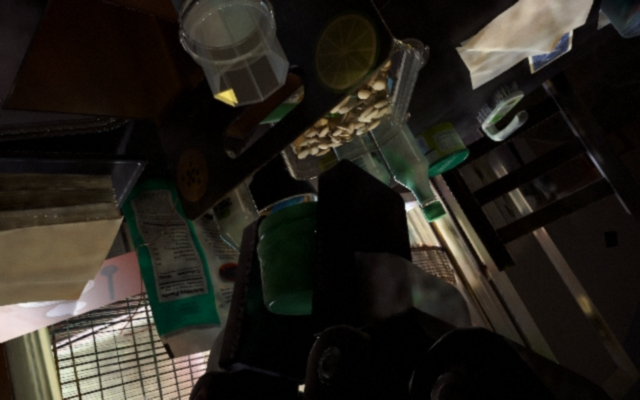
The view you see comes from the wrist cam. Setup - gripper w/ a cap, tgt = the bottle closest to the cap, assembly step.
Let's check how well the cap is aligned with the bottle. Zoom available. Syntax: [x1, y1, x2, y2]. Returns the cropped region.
[100, 0, 440, 340]
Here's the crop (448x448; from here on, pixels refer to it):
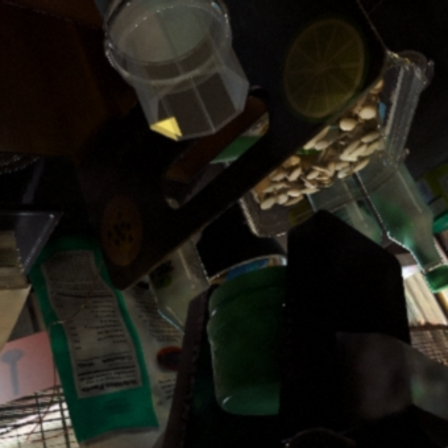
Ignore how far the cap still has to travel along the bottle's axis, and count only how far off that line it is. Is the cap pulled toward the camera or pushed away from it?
pushed
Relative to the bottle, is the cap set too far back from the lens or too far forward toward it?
Too far back from the lens, 8 mm.
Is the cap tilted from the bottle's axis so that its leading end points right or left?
Right
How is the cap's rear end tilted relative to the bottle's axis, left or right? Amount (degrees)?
13.4° left
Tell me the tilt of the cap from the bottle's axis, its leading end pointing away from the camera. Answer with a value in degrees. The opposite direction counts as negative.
11.3
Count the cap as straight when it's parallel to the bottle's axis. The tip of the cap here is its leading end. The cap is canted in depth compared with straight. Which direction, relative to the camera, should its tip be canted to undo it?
Toward the camera
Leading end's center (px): x=275, y=296
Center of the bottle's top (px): x=200, y=106
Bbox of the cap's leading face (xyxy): [209, 263, 341, 322]
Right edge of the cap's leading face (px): x=341, y=282
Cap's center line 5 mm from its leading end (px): x=279, y=321
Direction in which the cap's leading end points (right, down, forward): [-0.15, -0.87, 0.47]
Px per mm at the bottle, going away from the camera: 3.2
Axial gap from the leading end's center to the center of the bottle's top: 39 mm
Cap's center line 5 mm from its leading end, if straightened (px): x=286, y=320
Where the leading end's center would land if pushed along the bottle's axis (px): x=203, y=130
